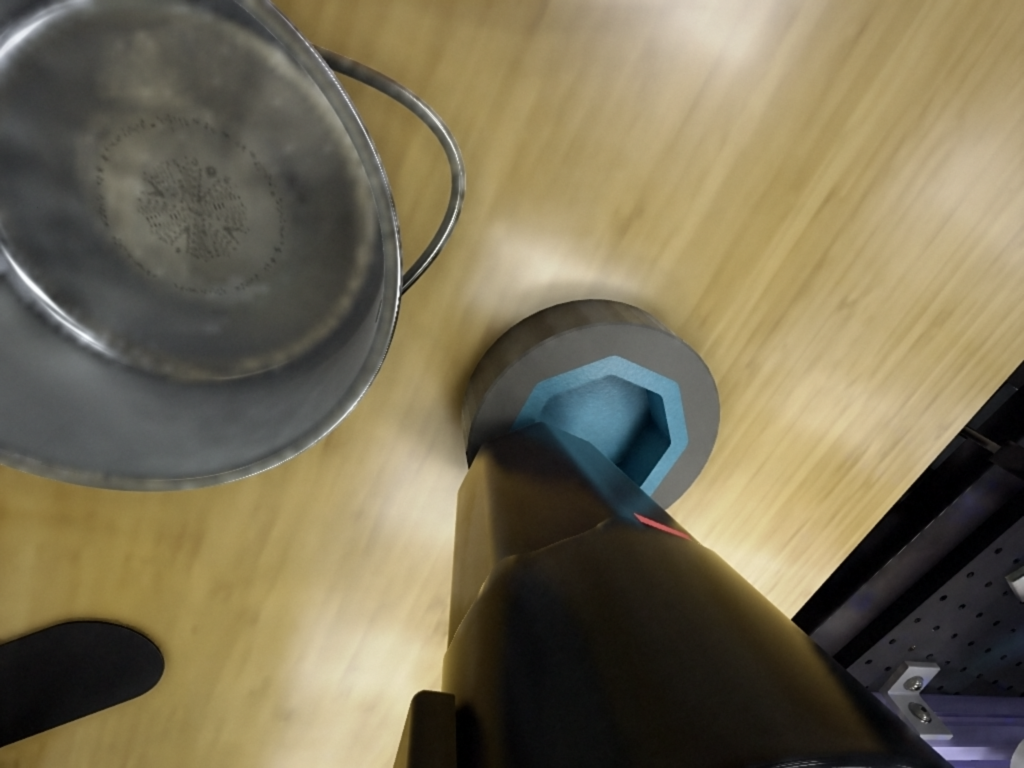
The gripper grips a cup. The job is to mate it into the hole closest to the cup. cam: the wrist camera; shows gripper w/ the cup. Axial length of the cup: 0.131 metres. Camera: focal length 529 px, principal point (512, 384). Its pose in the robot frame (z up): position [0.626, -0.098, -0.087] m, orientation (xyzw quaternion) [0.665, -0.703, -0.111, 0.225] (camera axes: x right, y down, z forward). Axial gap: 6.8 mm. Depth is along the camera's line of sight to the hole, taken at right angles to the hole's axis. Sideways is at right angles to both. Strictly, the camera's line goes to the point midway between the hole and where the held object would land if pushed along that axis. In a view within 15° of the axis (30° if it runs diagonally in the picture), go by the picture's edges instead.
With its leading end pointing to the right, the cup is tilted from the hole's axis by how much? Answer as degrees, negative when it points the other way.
-3
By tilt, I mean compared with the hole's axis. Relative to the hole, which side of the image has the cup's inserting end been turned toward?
Left
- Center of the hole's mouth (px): (597, 445)
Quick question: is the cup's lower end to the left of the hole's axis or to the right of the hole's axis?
Left
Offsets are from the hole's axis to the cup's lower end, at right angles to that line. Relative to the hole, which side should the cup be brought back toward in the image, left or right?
Right
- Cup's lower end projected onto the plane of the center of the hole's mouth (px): (529, 478)
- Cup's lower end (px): (532, 490)
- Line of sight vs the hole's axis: 39°
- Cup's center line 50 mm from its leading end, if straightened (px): (570, 606)
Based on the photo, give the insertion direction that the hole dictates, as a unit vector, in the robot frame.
[0.00, 0.00, -1.00]
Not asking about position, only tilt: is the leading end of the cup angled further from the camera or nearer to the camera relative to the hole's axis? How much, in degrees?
Further, 10°
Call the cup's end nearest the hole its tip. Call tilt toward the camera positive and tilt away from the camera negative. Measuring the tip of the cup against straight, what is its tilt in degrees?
-10°
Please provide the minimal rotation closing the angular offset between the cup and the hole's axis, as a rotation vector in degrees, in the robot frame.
[0, -11, 0]
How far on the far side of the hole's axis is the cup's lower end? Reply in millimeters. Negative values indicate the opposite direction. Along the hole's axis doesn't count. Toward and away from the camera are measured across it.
+2
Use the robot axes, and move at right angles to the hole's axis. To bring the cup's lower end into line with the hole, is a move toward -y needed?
Yes
